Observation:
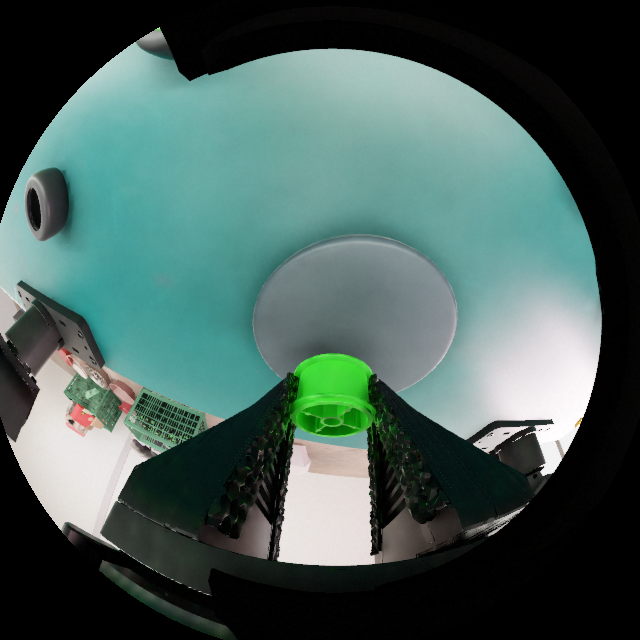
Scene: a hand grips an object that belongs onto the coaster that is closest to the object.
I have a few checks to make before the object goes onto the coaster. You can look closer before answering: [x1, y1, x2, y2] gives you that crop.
[110, 160, 480, 530]
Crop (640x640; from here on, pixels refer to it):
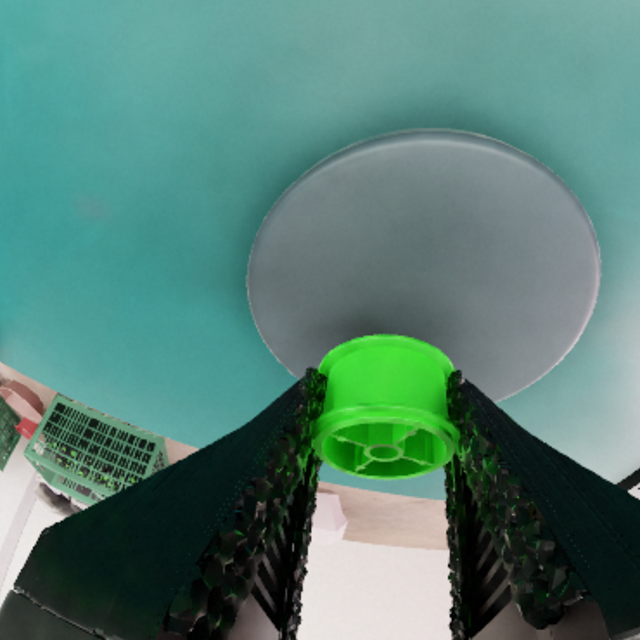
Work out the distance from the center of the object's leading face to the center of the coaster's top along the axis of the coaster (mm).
15.8
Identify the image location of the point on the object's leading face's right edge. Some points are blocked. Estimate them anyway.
[454, 374]
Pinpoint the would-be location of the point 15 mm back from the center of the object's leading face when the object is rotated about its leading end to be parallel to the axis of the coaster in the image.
[385, 427]
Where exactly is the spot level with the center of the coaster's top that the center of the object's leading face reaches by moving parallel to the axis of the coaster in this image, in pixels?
[387, 332]
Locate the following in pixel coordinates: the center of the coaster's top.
[428, 322]
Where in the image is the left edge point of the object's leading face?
[320, 376]
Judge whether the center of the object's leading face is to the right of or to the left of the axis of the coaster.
Left
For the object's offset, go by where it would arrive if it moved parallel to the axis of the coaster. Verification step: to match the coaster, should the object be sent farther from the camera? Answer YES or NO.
NO
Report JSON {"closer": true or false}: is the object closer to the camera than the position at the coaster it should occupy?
{"closer": false}
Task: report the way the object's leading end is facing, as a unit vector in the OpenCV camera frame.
[0.07, -0.62, 0.78]
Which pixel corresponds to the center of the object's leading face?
[386, 376]
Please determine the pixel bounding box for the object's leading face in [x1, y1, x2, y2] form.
[319, 330, 454, 412]
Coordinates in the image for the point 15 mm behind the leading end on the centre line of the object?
[384, 427]
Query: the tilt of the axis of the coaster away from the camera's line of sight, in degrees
44
